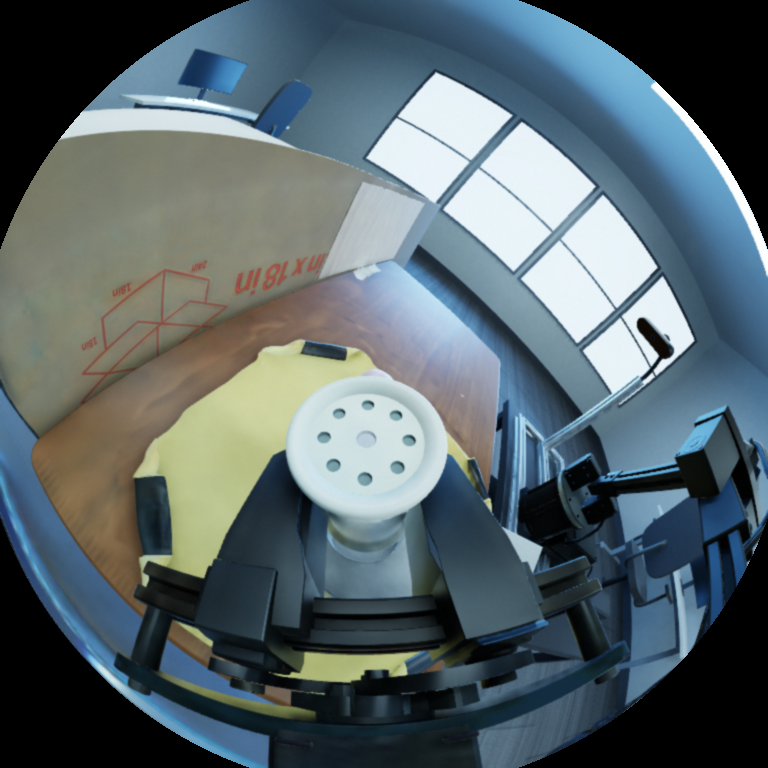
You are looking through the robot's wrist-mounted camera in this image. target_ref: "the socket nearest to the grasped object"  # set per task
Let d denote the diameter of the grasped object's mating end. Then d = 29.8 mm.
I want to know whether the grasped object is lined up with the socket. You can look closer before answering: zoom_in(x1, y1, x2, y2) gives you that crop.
zoom_in(270, 440, 470, 640)
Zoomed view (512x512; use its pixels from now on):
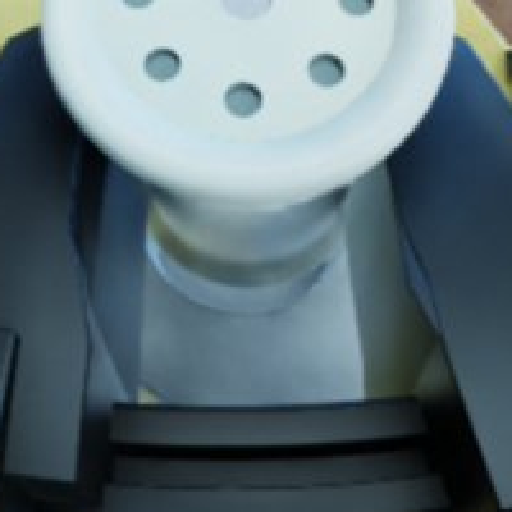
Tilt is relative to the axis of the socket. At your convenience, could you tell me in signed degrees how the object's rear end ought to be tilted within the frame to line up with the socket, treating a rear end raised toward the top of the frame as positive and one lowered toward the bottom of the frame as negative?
-2°
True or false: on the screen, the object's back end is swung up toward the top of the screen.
True
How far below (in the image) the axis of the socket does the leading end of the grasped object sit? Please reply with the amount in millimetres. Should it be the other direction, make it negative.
-0.3
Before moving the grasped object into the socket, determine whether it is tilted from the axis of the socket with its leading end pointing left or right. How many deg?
right, 1 degree
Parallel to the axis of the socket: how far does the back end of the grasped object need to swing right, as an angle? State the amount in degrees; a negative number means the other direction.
1
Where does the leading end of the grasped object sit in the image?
[248, 178]
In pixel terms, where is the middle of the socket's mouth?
[244, 211]
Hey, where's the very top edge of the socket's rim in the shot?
[247, 115]
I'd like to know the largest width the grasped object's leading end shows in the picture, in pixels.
227 px
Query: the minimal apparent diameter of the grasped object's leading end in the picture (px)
211 px
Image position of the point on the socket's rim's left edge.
[139, 205]
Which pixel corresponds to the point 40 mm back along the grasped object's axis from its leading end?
[247, 47]
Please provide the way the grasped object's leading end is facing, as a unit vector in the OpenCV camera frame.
[-0.05, 0.66, 0.75]
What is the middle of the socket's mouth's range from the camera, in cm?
11.9 cm
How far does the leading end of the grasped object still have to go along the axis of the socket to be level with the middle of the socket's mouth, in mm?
Can't tell exactly from nearly end-on: roughly 19 to 32 mm. A side view would help.
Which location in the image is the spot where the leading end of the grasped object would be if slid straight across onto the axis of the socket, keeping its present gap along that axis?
[246, 180]
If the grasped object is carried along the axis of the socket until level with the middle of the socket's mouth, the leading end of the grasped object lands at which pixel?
[246, 210]
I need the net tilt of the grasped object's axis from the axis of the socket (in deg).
2 degrees
